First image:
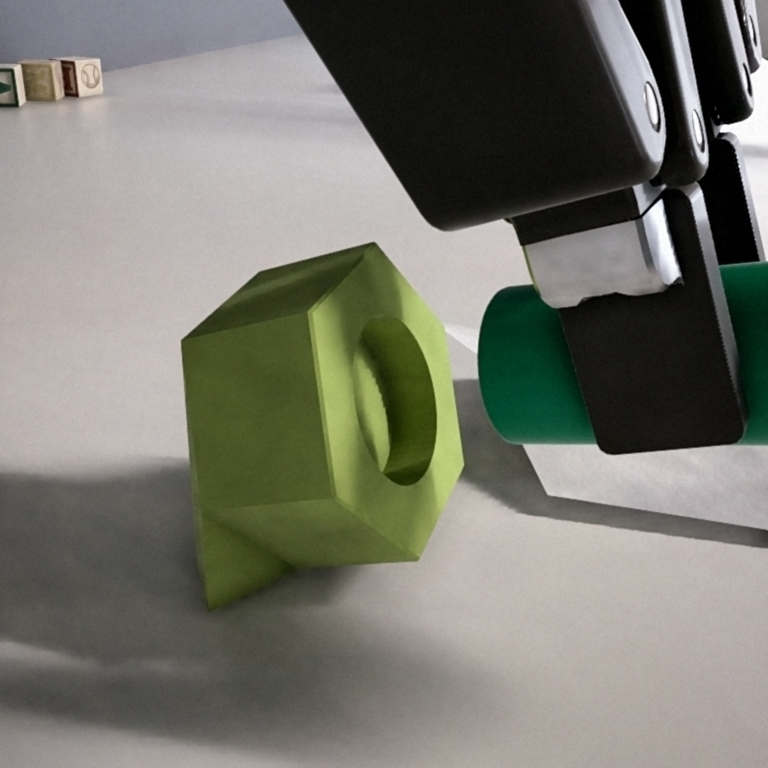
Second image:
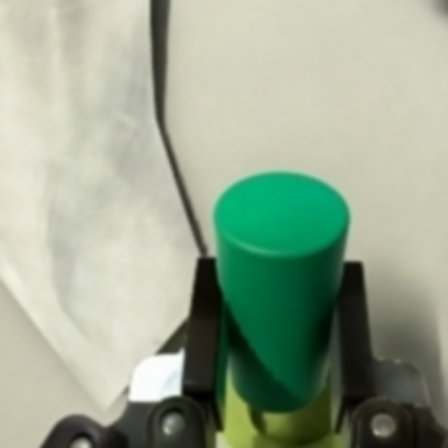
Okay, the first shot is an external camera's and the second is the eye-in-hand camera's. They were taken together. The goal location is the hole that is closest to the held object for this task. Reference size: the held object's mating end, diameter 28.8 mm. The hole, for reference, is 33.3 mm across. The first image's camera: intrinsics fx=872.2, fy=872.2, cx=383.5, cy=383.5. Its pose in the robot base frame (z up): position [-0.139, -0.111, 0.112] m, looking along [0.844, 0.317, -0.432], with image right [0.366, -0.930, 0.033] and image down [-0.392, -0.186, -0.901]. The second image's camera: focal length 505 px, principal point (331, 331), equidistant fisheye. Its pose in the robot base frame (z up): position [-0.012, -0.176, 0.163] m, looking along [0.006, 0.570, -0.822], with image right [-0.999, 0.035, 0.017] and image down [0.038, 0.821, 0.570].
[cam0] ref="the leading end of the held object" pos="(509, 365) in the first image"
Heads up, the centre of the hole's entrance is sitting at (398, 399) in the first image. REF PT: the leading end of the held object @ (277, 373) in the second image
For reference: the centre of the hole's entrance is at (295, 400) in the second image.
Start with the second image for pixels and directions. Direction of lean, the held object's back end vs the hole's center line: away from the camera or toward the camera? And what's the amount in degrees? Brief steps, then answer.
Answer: Leading end at (277, 373)
50 mm back along its center line: (280, 248)
If it were straight, that would be at (257, 261)
The difference has a component of 10.5 px away from the camera
At about 3.32 px/mm, that's 10.5 / 3.32 = 3.2 mm
Its back end leans asin(3.2 / 50) = 4° that way, so its leading end points toward the camera
Answer: Away, 4 deg
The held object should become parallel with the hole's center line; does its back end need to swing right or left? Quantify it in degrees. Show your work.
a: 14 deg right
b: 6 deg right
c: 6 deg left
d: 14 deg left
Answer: Leading end at (277, 373)
50 mm back along its center line: (280, 248)
If it were straight, that would be at (257, 261)
The difference has a component of 24.7 px right
At about 4.56 px/mm, that's 24.7 / 4.56 = 5.4 mm
Its back end leans asin(5.4 / 50) = 6° that way, so its leading end points left
Answer: c
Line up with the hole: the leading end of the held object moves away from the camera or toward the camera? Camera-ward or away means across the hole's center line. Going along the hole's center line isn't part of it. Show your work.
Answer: The second image: leading end at (277, 373), hole at (295, 400)
The first image: leading end at (509, 365), hole at (398, 399)
Let g be the gap along the axis, d the offset away from the second image's camera, and s the offset to the right in the second image
s ≈ -4.1 mm
In the second image it looks 8.7 mm out along the axis: 0.44 g + 0.9 d + 0.02 s = 8.7
In the first image it looks 21.0 mm out along the axis: 0.89 g + 0.23 d - 0.4 s = 21.0
Solving: g = 22.0 mm, d = -1.0 mm
Answer: Away
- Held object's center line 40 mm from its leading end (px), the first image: (741, 354)
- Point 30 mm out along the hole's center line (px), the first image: (547, 375)
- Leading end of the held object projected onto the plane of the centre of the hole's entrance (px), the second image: (283, 405)
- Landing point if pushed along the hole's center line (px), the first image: (403, 383)
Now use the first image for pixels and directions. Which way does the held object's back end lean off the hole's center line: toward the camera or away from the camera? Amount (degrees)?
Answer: Toward, 4 deg
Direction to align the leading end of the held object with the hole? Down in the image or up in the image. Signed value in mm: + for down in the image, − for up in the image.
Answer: 2.9
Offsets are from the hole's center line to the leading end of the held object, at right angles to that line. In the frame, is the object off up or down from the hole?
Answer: up
